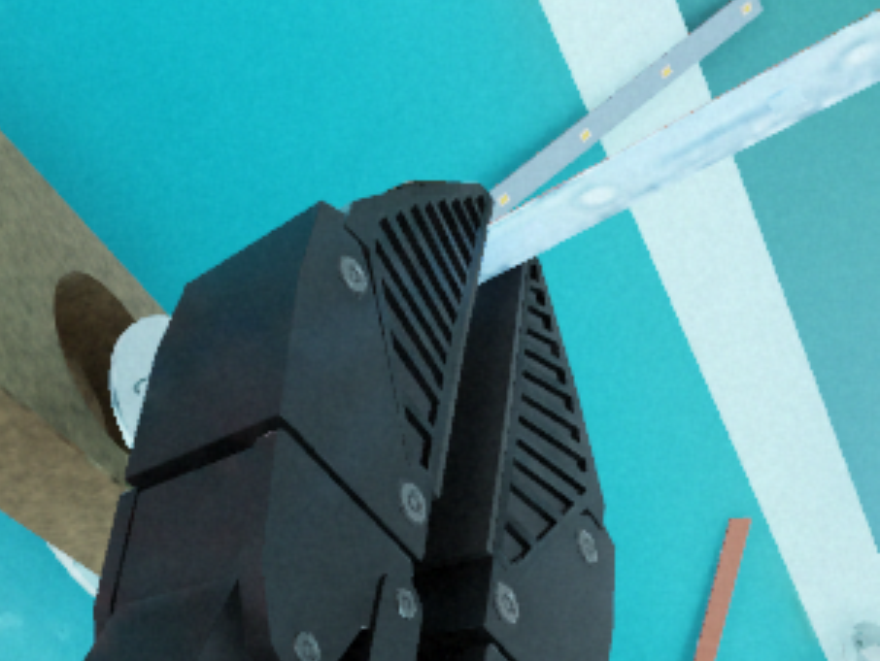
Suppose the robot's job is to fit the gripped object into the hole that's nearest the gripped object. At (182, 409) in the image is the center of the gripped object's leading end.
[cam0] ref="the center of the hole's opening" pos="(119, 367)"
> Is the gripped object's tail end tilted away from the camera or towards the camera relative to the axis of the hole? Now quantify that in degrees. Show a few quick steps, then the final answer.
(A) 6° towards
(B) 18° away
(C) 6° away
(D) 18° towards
If it were straight, the gripped object would be seen about 70° from end-on
It's seen about 52° from end-on
Its tail end leans 70 - 52 = 18° towards the camera, so its leading end points away from the camera
Answer: D

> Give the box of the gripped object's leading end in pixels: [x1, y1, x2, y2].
[108, 319, 247, 505]

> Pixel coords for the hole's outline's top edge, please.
(72, 270)

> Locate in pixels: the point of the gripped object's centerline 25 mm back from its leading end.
(274, 365)

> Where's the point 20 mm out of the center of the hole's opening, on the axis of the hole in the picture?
(198, 327)

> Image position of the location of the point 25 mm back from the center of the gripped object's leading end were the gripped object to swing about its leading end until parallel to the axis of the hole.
(287, 360)

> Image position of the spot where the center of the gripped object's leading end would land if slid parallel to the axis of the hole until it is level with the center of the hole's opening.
(146, 426)
